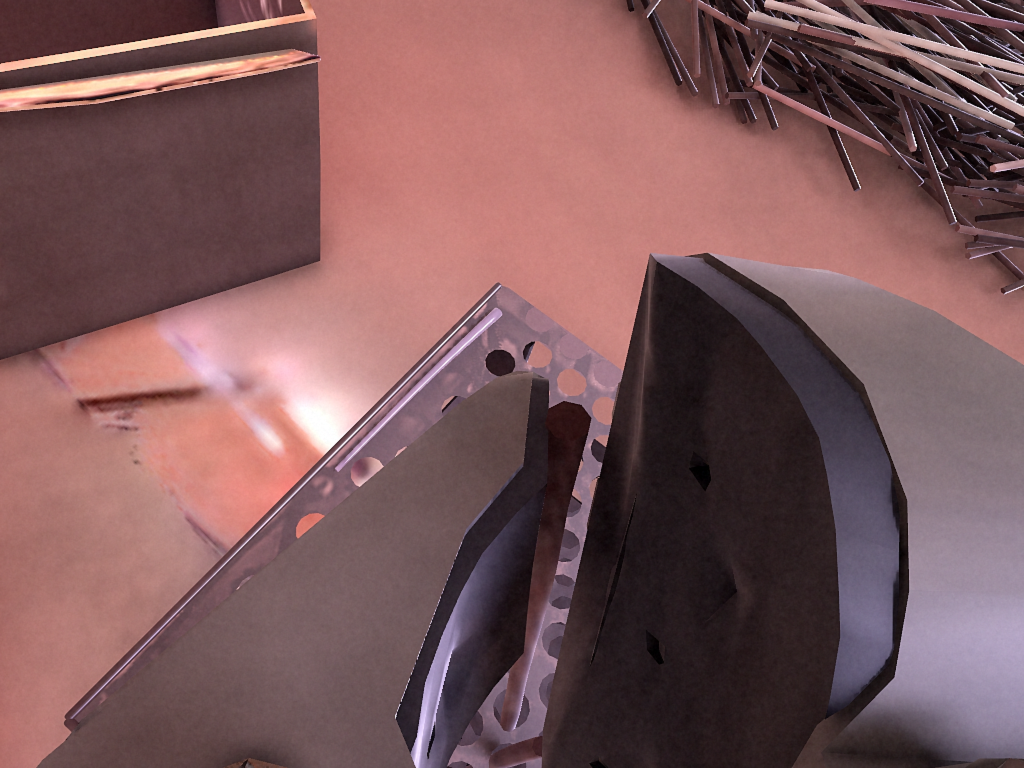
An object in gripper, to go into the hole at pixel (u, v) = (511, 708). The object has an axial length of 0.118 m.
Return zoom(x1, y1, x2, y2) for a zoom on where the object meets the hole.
zoom(460, 658, 570, 768)
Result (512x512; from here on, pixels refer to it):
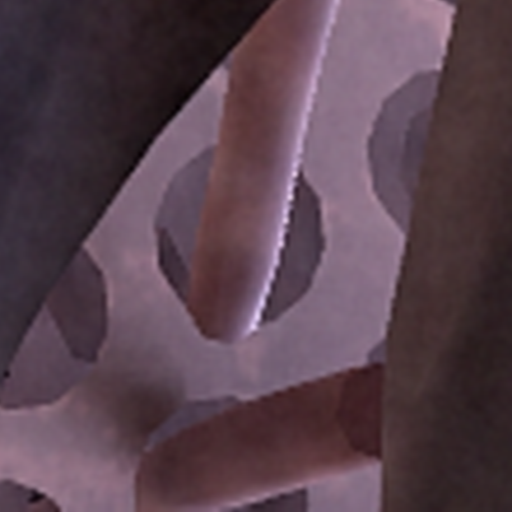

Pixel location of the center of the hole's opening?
(241, 234)

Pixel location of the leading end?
(225, 303)

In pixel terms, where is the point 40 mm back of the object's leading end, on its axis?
(271, 71)

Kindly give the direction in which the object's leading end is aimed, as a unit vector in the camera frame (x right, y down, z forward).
[-0.04, 0.55, 0.83]

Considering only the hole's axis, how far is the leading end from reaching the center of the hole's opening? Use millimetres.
Hard to tell from nearly end-on: about 0 to 16 mm. A side view would help.

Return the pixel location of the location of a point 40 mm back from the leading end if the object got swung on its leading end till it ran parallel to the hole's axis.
(418, 226)

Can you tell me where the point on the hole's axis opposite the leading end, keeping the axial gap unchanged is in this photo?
(284, 213)

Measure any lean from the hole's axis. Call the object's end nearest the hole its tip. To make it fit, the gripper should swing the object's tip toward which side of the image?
Left

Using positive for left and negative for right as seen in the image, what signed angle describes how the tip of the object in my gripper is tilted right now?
-7°

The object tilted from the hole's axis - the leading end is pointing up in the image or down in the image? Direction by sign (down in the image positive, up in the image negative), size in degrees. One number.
7

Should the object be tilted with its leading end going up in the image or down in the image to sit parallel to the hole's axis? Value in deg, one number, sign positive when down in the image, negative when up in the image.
-7

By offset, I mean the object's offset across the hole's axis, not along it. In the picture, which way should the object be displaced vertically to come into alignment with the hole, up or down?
Up

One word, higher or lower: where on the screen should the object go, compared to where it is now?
higher
